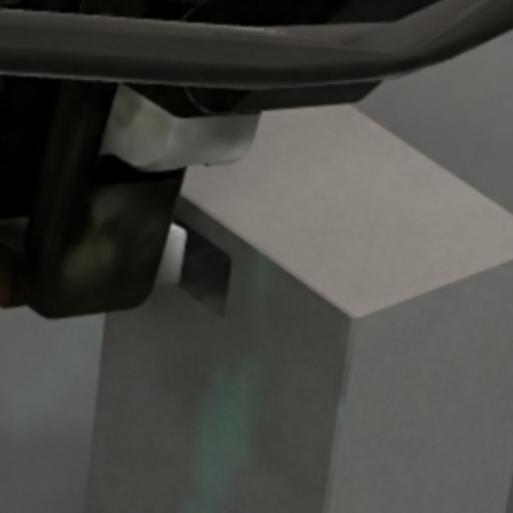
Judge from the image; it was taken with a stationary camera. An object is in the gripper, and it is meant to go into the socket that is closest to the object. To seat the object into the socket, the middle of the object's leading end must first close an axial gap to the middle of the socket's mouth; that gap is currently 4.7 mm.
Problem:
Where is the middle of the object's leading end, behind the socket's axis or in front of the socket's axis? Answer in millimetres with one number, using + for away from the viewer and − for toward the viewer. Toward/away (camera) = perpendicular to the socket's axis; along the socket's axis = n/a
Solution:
1.6
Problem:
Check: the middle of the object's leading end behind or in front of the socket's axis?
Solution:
Behind
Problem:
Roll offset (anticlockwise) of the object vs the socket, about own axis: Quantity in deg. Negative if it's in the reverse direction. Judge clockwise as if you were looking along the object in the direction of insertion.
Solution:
10
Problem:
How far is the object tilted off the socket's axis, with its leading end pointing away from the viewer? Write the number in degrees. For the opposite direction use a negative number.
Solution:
7
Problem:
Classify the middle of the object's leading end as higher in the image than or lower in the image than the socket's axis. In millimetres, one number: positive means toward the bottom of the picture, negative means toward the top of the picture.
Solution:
-4.7
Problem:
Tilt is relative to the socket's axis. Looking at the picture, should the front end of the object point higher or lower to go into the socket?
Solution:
higher
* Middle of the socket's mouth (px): (194, 264)
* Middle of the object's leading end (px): (153, 244)
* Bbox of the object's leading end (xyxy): [120, 203, 187, 287]
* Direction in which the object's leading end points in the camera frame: [0.66, -0.12, 0.74]
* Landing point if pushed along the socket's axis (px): (178, 236)
